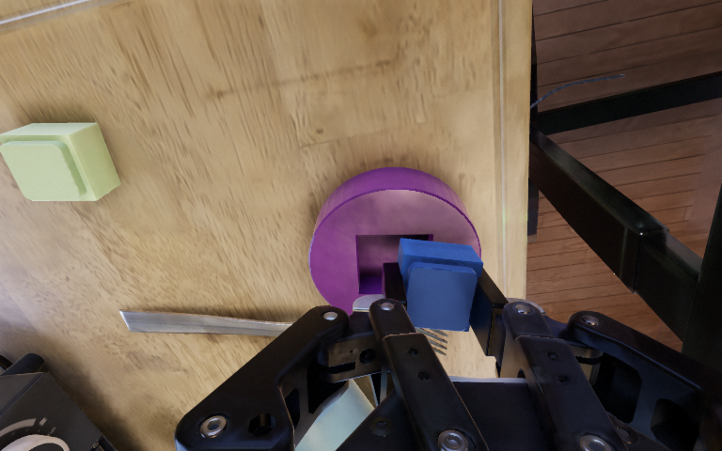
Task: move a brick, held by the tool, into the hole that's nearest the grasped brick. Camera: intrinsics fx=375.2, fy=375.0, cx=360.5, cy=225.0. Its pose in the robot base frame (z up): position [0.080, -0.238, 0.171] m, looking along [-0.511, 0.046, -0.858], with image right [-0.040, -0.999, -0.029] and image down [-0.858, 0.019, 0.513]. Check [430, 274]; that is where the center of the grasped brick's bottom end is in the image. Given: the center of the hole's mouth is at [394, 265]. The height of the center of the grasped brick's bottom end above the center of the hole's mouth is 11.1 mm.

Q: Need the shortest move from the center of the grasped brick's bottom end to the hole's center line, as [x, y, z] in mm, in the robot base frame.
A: [-3.3, 15.9, 0.0]
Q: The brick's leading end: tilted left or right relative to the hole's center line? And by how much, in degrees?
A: left, 3 degrees
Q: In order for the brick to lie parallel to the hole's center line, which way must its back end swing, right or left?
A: left
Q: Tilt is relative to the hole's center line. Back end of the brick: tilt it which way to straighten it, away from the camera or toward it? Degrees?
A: Away from the camera, 12°
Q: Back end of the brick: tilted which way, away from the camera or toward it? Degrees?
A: Toward the camera, 12°
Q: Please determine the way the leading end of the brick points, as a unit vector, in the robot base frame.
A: [-0.22, 0.02, -0.98]
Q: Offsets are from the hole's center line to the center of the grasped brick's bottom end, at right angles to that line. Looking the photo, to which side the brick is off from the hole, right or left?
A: Right
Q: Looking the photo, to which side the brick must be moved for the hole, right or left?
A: Left
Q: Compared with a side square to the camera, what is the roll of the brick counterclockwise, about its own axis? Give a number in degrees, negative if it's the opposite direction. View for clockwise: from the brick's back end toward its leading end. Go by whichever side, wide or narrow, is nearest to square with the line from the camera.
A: -27
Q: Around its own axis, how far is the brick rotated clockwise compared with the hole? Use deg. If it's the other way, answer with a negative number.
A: 8
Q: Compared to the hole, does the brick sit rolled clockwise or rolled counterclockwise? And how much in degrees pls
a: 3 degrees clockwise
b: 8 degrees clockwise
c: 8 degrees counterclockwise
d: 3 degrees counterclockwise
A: b
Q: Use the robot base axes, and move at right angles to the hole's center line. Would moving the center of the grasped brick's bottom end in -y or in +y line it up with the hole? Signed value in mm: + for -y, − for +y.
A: -16
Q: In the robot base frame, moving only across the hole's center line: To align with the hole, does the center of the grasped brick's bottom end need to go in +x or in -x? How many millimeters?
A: -x, 3 mm
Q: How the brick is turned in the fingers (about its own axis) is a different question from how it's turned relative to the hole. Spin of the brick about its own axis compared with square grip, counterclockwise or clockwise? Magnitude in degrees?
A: clockwise, 5 degrees
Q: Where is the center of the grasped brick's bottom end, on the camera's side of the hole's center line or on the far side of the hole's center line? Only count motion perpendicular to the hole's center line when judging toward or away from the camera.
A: camera's side
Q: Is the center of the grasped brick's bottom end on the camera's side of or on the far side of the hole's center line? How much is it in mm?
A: camera's side, 1 mm
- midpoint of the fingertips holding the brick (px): [430, 282]
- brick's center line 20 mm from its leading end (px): [437, 295]
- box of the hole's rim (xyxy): [355, 233, 433, 294]
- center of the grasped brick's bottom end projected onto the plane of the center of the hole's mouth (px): [427, 259]
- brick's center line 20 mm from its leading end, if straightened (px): [436, 304]
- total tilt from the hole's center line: 13 degrees
